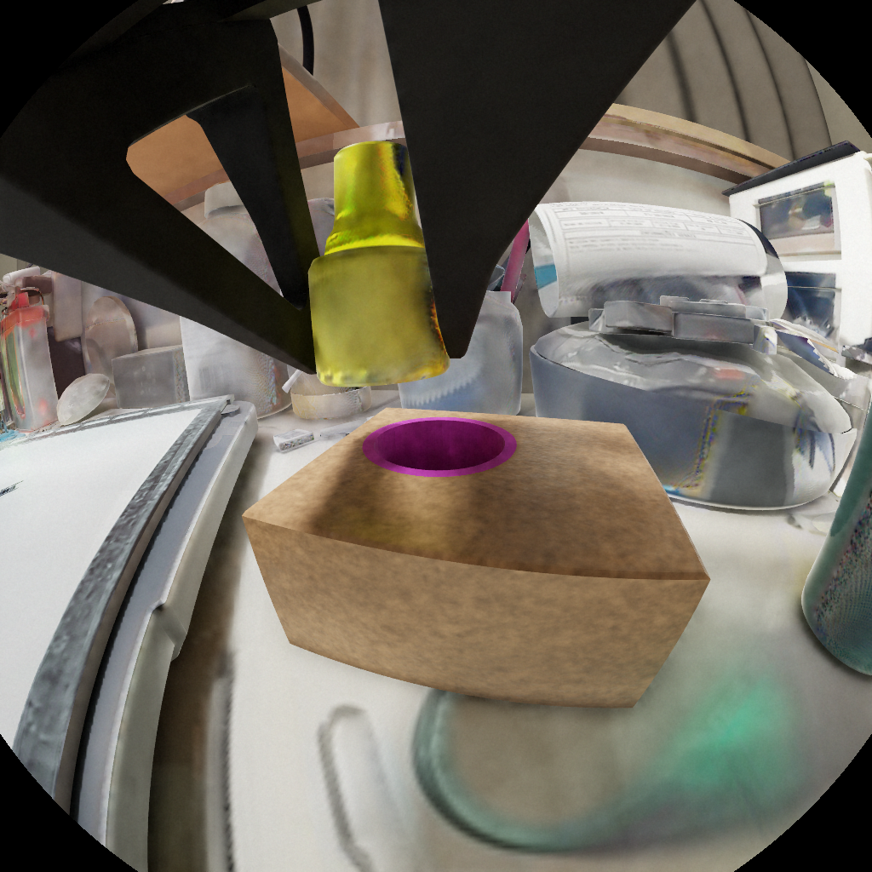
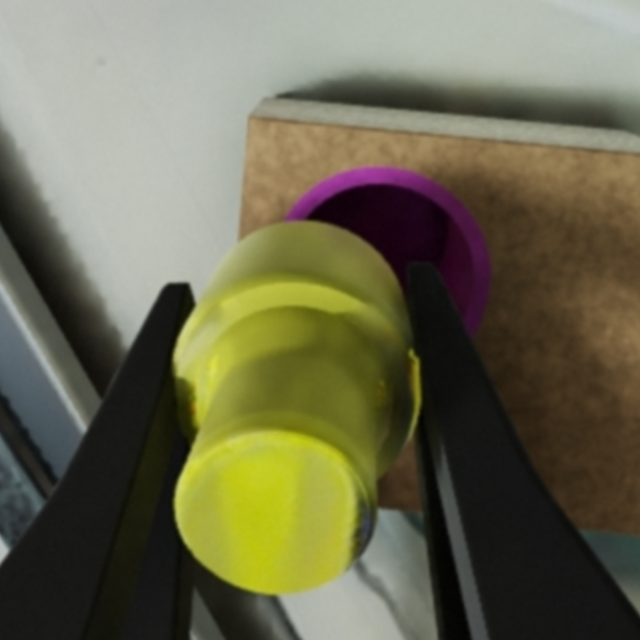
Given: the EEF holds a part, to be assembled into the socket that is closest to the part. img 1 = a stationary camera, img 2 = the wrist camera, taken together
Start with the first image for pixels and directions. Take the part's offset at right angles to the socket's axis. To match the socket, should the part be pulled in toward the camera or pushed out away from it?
Pulled in
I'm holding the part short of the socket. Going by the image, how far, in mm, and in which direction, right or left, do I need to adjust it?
11.3 mm, right
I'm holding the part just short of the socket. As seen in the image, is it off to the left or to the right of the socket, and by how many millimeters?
To the left, 11.3 mm
